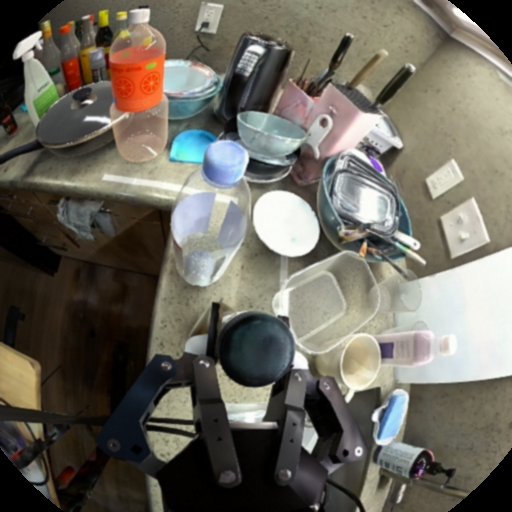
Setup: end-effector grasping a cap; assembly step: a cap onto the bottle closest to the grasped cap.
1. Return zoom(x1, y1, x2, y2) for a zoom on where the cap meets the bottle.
zoom(190, 290, 300, 400)
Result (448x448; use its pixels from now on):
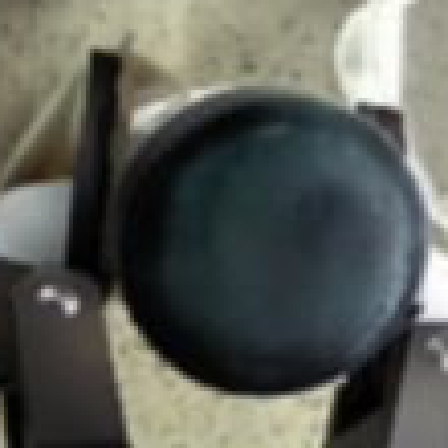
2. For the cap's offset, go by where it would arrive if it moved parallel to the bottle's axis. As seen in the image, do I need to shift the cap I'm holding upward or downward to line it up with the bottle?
upward
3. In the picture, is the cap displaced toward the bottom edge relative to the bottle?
Yes
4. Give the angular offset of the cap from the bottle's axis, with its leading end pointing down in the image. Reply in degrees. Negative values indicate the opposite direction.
-13
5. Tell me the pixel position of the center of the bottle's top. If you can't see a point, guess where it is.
(232, 189)
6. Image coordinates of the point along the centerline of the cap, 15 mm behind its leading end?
(284, 258)
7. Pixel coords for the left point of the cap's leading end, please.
(108, 223)
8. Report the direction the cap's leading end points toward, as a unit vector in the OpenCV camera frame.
[-0.24, 0.12, 0.96]
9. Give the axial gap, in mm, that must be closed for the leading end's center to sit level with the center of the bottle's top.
Hard to tell when looking along the axis: about 18 to 34 mm. A look from the side would help.
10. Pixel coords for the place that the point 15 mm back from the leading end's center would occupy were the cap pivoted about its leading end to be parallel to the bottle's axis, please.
(290, 233)
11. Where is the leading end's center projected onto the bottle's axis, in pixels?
(275, 191)
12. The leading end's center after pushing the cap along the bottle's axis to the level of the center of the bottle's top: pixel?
(216, 219)
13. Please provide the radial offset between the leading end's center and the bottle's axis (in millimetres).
5.8 mm
